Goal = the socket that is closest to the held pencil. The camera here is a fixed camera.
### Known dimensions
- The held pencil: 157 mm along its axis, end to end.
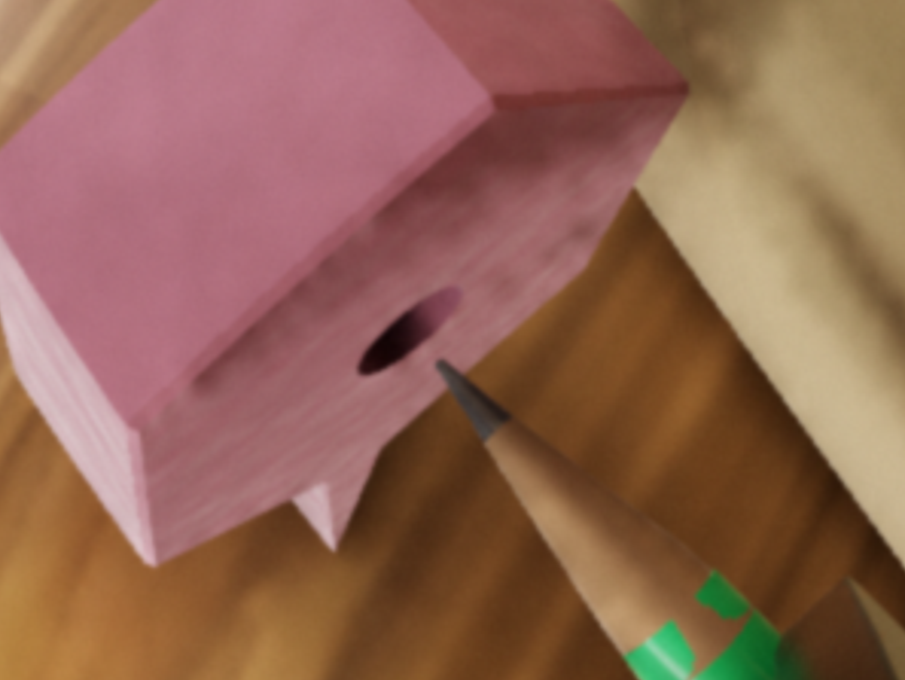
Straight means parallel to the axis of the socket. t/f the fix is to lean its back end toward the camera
true
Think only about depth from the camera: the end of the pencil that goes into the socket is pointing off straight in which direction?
Toward the camera
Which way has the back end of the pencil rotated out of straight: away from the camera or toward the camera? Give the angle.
Away from the camera, 4°
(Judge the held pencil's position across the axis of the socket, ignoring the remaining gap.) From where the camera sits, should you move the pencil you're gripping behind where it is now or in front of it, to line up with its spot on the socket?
In front
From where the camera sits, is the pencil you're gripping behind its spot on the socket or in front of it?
Behind
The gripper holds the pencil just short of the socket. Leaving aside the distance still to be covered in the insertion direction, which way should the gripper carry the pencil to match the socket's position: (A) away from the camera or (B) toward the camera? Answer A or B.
B
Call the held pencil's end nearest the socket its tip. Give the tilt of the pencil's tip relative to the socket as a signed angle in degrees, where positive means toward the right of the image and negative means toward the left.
-2°
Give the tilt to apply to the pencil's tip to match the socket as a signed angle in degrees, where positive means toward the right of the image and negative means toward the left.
+2°
